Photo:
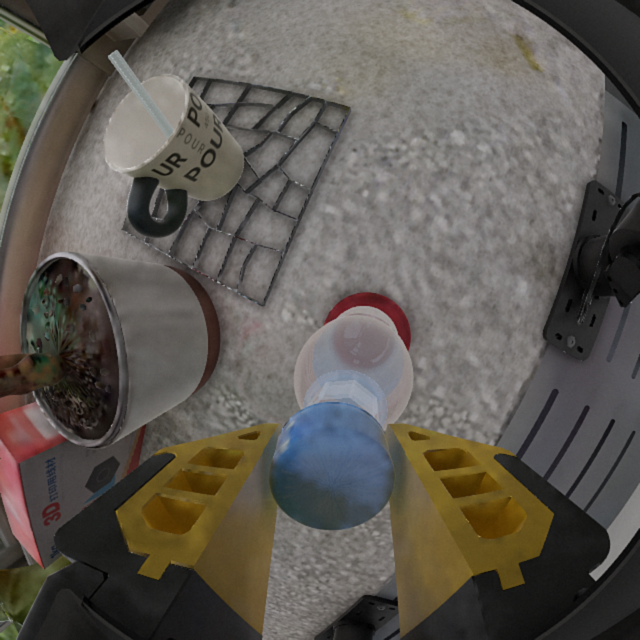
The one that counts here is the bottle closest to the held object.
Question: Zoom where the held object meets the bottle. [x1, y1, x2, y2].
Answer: [270, 350, 460, 540]
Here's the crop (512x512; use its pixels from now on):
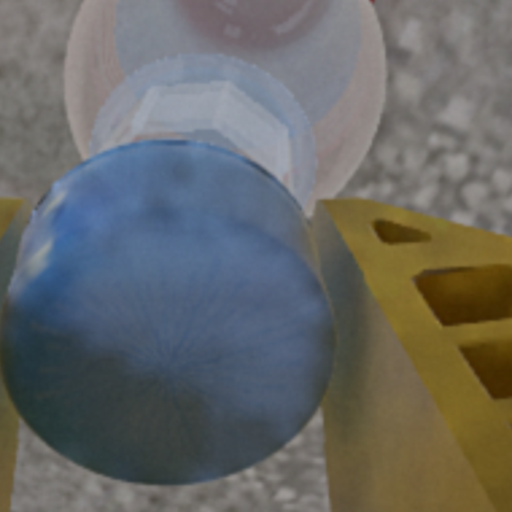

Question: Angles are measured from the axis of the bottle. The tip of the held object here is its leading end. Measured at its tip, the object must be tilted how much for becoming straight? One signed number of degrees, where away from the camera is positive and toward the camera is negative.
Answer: -2.6°

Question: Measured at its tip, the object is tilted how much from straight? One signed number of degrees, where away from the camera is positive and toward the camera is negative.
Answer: +2.6°

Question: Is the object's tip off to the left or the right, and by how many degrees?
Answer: The left, 7.3°

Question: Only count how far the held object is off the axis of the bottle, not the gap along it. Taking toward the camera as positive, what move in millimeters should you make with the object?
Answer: 2.0 mm

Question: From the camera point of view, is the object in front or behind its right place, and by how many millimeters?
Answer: Behind, 2.0 mm
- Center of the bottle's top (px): (185, 219)
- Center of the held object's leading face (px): (167, 273)
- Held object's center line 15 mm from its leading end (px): (166, 346)
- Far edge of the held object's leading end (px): (132, 387)
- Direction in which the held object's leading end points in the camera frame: [0.04, -0.07, 1.00]
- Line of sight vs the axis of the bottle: 25.7 degrees
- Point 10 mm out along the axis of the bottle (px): (174, 257)
